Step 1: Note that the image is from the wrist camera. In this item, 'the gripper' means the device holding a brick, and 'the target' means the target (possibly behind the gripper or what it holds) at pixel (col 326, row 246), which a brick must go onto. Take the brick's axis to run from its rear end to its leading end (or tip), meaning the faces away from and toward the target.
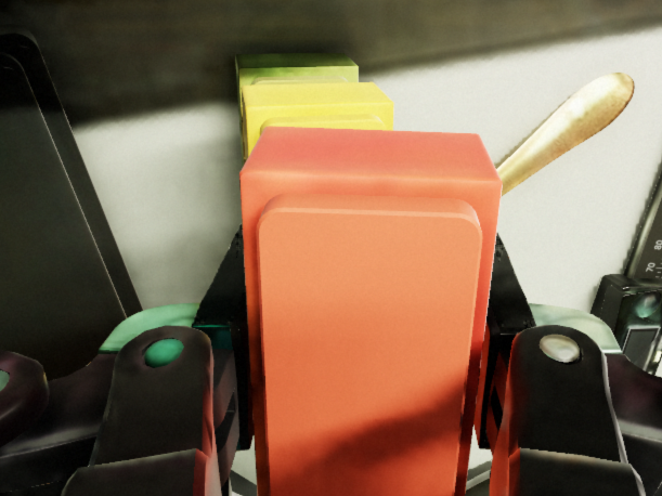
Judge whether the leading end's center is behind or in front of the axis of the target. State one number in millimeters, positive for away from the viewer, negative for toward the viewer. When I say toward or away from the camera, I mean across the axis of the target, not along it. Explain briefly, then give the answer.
Leading end at (367, 310), target at (326, 246)
Gap along the axis ≈ 38.6 mm
Pushed straight on, it lands at (329, 214)
Its miss has a component of 28.6 px toward the viewer
Scale that way ≈ 3.96 px/mm
Offset = 28.6 / 3.96 = 7.2 mm
Final answer: -7.2

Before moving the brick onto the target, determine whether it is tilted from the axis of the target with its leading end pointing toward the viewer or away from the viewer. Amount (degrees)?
4 degrees away

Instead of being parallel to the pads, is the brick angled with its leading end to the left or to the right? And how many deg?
1 degree right

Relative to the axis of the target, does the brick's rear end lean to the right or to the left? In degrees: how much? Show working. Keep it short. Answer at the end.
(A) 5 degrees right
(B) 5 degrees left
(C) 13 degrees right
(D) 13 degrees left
Leading end at (367, 310)
20 mm back along its center line: (364, 391)
If it were straight, that would be at (398, 389)
The difference has a component of 33.0 px to the left
At about 7.26 px/mm, that's 33.0 / 7.26 = 4.5 mm
Its rear end leans asin(4.5 / 20) = 13° that way, so its leading end points to the right
Final answer: D
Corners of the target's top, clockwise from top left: (258, 123), (389, 118), (382, 345), (270, 360)
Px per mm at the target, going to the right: 4.5
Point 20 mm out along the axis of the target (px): (343, 292)
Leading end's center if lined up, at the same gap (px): (363, 349)
